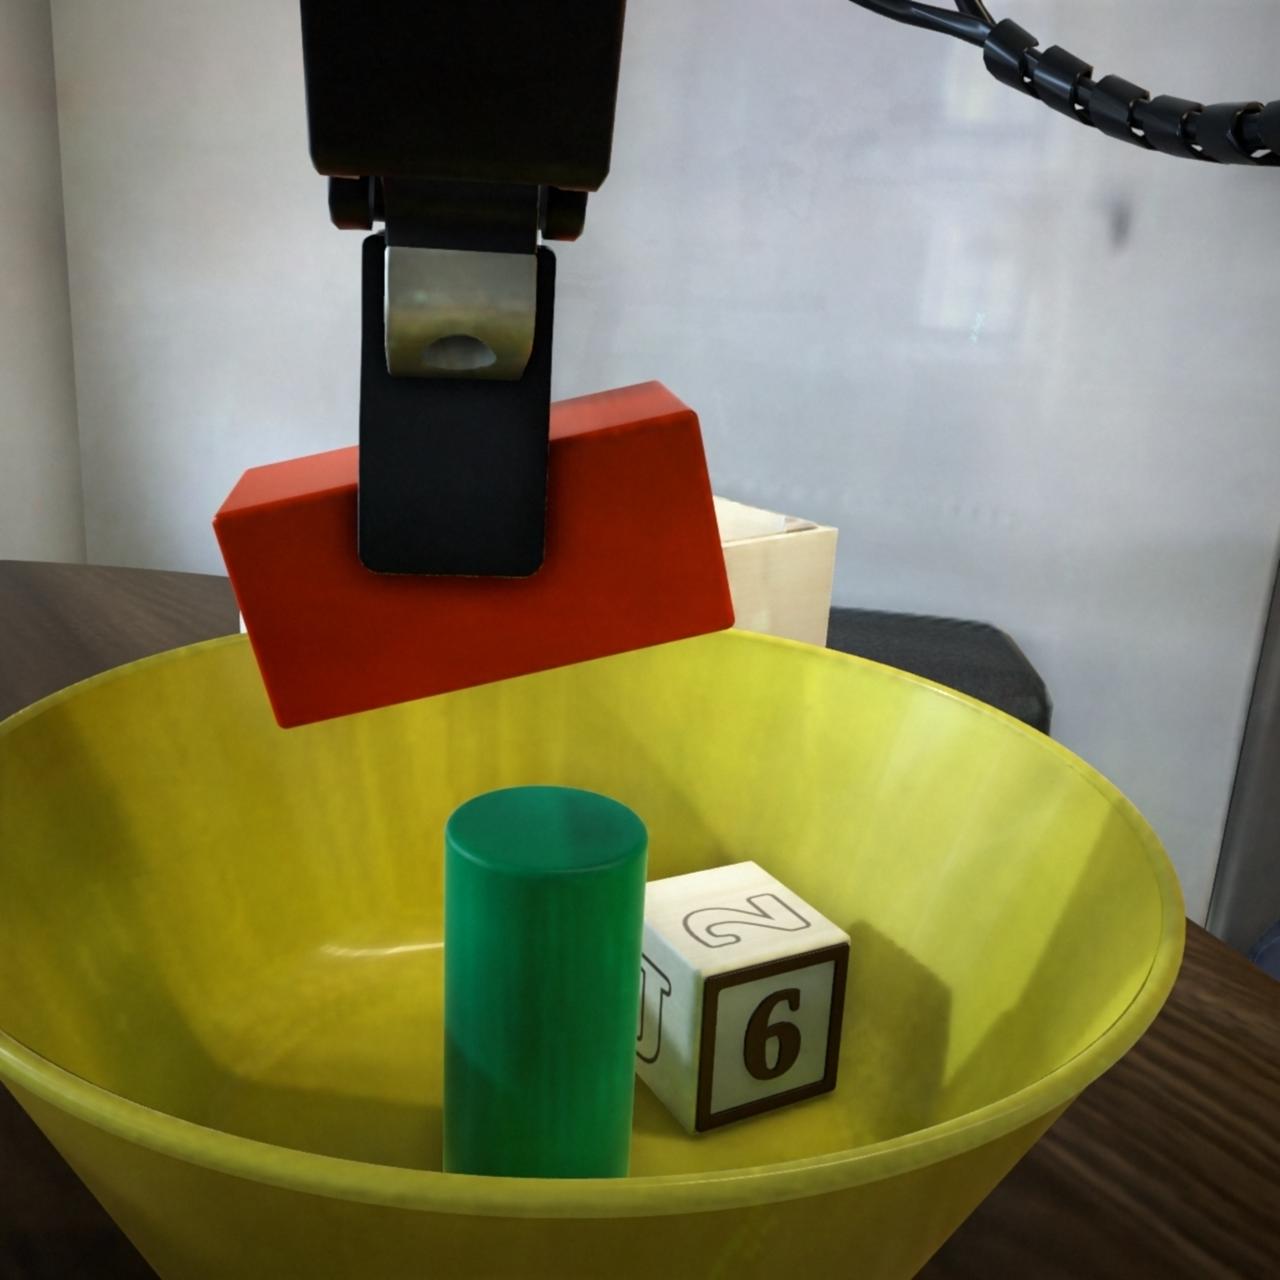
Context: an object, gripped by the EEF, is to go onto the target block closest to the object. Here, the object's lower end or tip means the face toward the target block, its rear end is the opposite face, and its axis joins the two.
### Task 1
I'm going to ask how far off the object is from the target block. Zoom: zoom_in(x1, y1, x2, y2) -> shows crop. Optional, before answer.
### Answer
zoom_in(120, 360, 760, 1000)
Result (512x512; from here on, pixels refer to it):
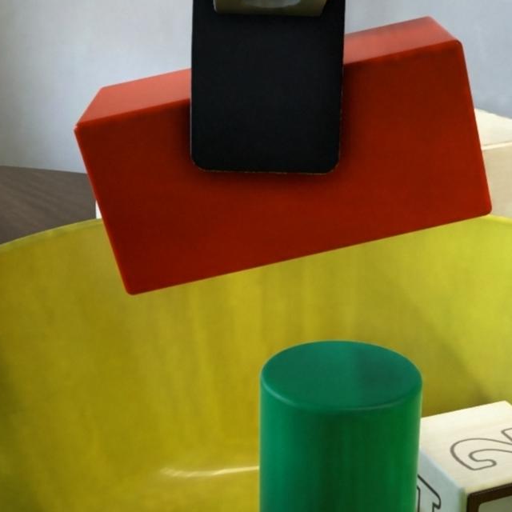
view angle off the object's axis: 71°
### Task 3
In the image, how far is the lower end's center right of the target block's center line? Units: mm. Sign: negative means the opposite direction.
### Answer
-6.7
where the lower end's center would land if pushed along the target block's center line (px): (305, 359)
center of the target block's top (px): (342, 371)
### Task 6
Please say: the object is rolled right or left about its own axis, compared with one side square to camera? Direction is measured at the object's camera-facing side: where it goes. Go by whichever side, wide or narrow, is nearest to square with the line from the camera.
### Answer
left
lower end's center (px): (309, 230)
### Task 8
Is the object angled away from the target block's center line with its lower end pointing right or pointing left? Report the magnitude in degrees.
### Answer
right, 15°
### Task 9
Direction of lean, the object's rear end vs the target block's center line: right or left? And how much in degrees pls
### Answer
left, 15°
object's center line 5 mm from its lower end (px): (302, 203)
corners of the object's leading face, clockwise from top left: (145, 242), (462, 169), (495, 217), (128, 303)
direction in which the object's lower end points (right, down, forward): [0.19, 0.92, 0.34]
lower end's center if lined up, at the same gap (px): (348, 240)
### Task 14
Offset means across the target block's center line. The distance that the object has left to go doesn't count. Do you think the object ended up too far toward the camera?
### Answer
No
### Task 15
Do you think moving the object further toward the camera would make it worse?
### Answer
No
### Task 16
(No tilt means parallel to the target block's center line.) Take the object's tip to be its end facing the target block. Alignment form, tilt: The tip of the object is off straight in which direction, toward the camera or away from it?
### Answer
The tip is off straight by 2° away from the camera.
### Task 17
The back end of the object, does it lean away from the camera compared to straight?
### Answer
No
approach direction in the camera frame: [-0.06, 0.95, 0.30]
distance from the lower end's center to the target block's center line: 7.9 mm
